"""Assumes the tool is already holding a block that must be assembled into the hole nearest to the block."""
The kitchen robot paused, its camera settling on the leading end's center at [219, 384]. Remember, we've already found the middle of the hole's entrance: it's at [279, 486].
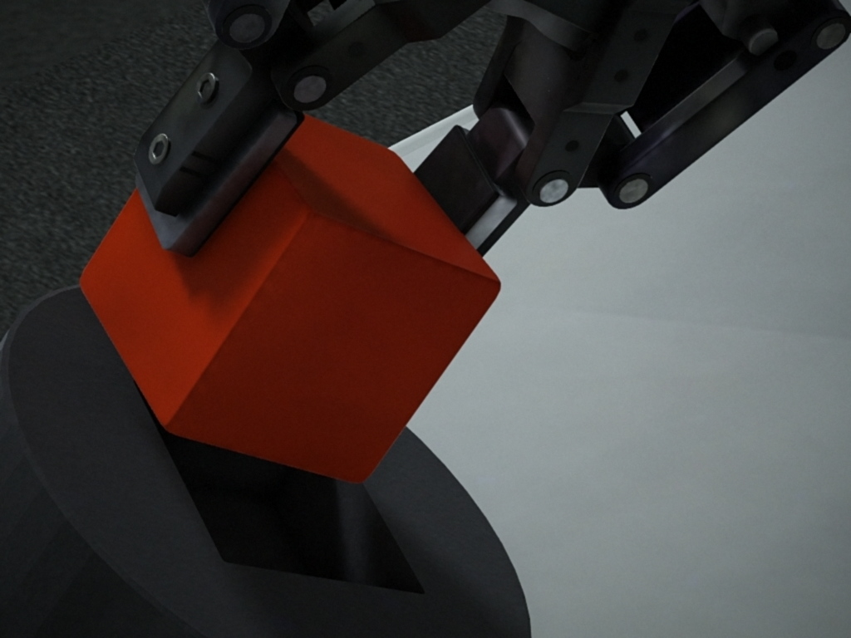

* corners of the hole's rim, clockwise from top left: [132, 378], [327, 421], [426, 594], [223, 562]
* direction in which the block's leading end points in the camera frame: [-0.55, 0.78, 0.30]
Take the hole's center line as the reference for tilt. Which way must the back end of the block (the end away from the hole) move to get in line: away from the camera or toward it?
Toward it
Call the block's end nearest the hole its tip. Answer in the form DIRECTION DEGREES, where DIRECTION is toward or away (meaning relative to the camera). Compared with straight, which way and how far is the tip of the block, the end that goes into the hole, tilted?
toward 5
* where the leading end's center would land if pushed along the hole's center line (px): [185, 431]
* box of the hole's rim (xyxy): [132, 378, 426, 594]
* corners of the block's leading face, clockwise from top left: [74, 281], [265, 342], [364, 488], [164, 434]
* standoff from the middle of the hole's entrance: 13 mm
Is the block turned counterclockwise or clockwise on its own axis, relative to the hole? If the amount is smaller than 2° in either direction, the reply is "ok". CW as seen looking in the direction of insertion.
ok
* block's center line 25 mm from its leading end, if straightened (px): [287, 289]
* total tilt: 5°
